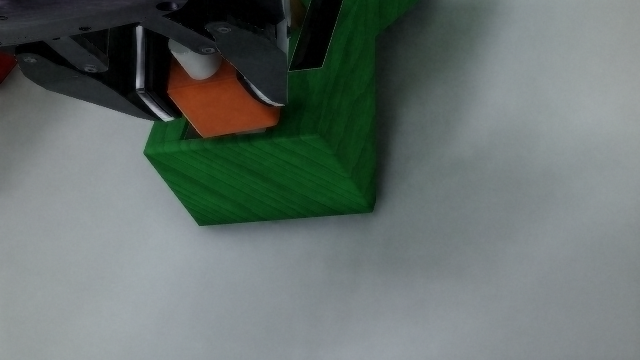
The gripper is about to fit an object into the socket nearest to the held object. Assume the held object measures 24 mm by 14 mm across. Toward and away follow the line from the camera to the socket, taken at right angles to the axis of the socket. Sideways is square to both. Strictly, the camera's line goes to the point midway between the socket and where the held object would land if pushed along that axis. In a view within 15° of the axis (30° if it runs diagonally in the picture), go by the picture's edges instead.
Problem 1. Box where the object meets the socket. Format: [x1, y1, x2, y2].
[160, 0, 380, 220]
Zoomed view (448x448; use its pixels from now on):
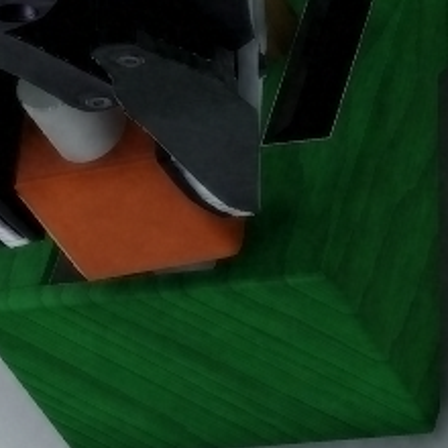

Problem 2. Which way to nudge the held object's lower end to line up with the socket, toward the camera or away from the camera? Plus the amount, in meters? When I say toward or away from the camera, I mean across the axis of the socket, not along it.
away, 0.008 m

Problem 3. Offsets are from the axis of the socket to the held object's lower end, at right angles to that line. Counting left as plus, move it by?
2 mm

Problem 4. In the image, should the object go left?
Yes

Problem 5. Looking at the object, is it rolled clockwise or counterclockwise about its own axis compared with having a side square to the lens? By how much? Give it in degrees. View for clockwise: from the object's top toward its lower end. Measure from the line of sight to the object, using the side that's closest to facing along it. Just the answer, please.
clockwise, 36°

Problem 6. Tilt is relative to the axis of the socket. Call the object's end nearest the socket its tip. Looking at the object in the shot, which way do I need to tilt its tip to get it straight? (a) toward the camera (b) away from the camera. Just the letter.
a

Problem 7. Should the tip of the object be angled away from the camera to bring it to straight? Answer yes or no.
no

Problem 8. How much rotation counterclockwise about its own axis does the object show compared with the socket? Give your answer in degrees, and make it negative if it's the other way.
7

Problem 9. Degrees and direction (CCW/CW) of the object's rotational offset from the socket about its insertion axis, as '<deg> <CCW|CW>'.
7 CCW

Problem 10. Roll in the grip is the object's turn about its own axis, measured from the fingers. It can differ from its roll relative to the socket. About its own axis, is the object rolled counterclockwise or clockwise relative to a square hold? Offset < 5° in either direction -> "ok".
ok

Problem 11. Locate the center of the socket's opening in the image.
(143, 227)

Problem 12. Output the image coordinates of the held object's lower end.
(170, 233)

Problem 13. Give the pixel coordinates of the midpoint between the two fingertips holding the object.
(139, 137)

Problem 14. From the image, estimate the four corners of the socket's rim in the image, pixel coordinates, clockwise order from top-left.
(75, 188), (244, 170), (212, 266), (42, 283)

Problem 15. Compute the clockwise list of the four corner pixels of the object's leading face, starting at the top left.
(98, 207), (253, 179), (244, 260), (87, 287)

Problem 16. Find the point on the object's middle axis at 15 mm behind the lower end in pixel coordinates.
(122, 170)

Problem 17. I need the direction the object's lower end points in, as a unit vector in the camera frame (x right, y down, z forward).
[0.40, 0.53, 0.75]

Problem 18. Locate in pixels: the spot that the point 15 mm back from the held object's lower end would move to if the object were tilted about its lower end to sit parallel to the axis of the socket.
(119, 161)

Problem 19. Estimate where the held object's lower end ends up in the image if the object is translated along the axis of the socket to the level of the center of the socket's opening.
(181, 248)

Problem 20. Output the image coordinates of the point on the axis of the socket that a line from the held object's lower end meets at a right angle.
(132, 212)
